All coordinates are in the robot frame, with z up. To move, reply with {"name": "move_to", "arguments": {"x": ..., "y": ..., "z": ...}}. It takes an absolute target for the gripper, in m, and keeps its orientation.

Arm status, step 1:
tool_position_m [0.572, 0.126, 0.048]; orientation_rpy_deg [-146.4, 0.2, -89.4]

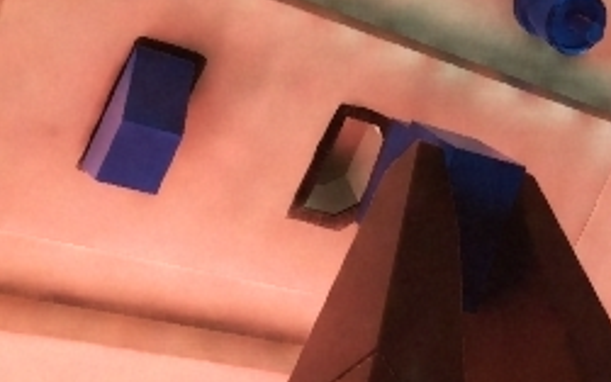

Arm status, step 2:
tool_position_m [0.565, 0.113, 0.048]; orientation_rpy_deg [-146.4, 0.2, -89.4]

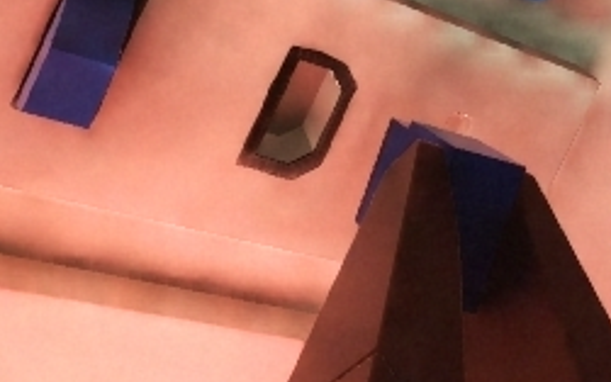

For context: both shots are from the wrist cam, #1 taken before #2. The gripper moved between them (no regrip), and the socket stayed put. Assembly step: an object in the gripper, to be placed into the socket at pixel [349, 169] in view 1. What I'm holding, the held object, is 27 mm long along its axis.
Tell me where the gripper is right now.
[0.565, 0.113, 0.048]

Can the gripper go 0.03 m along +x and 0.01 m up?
{"name": "move_to", "arguments": {"x": 0.595, "y": 0.113, "z": 0.058}}

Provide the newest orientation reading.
[-146.4, 0.2, -89.4]
